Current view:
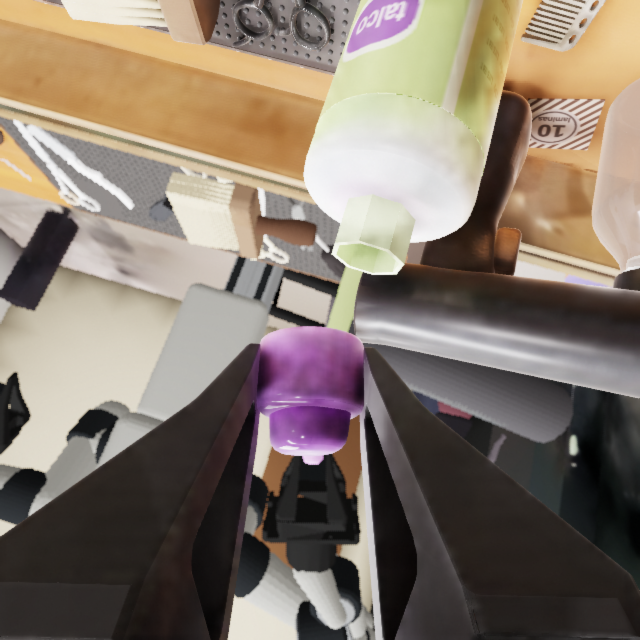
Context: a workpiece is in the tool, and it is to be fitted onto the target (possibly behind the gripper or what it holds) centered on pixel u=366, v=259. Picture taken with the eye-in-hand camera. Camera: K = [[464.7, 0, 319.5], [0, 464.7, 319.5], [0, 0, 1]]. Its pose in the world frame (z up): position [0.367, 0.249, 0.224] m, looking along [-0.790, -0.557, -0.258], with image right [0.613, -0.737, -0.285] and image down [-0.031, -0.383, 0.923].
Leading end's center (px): (311, 344)
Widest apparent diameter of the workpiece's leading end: 105 px
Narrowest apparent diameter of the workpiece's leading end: 36 px
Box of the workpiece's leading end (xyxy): [259, 324, 363, 360]
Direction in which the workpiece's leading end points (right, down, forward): [0.01, -0.92, 0.39]
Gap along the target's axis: 31 mm
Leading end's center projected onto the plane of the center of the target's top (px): (343, 241)
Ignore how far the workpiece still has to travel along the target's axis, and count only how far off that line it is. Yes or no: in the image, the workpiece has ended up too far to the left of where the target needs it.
Yes
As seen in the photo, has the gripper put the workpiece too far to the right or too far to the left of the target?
It has put it too far to the left.
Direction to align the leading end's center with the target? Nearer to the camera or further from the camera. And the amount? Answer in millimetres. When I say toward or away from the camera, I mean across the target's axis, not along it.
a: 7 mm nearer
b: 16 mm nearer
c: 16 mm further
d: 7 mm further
d
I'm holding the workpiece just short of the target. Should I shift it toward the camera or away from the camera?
I should shift it away from the camera.
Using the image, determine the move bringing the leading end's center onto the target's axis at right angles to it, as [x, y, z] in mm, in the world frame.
[-0.9, -10.6, 0.0]
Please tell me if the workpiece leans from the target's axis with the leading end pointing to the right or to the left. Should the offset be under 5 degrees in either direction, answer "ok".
Left
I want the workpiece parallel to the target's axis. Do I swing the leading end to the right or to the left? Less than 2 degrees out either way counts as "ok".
Right
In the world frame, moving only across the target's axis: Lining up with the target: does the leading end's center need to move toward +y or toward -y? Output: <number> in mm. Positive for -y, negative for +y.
11
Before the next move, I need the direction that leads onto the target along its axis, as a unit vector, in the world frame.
[0.00, 0.00, -1.00]
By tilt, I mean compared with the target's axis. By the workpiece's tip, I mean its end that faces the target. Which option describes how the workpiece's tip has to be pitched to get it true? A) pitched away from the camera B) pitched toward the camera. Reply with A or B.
B
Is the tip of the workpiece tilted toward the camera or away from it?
away
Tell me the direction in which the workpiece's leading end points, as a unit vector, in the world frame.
[-0.28, 0.12, -0.95]
